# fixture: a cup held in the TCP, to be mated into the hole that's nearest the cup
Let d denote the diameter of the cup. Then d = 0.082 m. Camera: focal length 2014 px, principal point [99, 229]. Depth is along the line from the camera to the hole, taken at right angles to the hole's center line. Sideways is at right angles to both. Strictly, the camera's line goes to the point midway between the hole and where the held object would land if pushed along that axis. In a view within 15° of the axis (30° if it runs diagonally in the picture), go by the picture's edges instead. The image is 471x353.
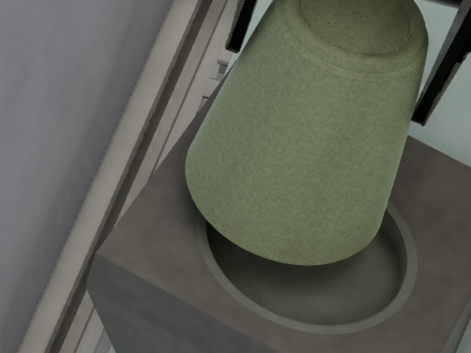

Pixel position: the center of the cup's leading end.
[284, 186]

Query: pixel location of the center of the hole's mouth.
[307, 241]

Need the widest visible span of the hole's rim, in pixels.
208

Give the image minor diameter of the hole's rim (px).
152

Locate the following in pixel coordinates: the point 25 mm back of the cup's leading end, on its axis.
[302, 144]

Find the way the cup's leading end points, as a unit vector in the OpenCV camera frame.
[-0.20, 0.64, 0.74]

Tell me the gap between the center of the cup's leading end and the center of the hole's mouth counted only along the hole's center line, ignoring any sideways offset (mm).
11.9

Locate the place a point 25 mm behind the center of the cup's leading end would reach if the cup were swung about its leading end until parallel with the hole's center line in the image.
[301, 145]

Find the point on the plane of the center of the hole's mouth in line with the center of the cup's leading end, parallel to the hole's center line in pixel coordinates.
[276, 205]

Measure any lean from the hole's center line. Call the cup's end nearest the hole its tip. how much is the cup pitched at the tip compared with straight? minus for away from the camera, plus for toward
+2°

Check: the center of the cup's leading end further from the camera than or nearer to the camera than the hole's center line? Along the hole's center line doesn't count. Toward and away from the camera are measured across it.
Further
